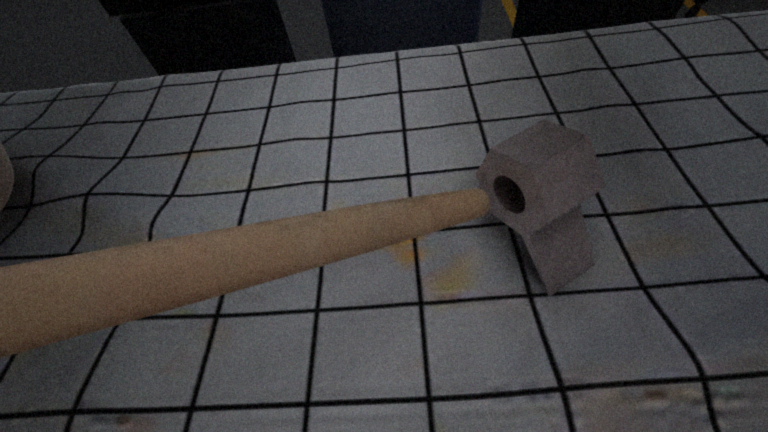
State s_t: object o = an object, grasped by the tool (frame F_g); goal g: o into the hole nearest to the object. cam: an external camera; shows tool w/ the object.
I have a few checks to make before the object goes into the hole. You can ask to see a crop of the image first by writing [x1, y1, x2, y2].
[390, 100, 580, 290]
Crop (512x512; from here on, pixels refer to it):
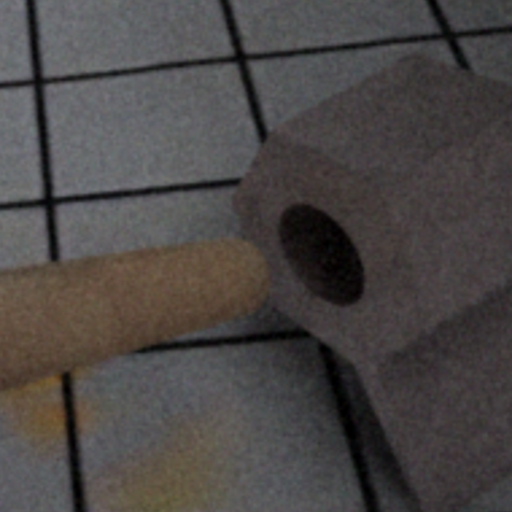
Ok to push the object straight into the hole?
No. Swing the object's rear end 11° toward the bottom of the picture and 26° away from the viewer, pivoting on its leading end. Shift the object 3.4 mm toward the bottom of the picture and 2.9 mm away from the viewer. Then guide it straight in.
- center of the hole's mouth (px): (319, 256)
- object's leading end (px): (239, 276)
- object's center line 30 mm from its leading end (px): (90, 309)
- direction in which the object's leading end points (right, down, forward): [0.79, -0.16, 0.60]
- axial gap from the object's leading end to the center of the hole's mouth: 14.5 mm
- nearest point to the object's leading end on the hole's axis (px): (243, 300)
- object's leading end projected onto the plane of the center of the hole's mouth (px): (317, 231)
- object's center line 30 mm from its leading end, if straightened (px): (64, 377)
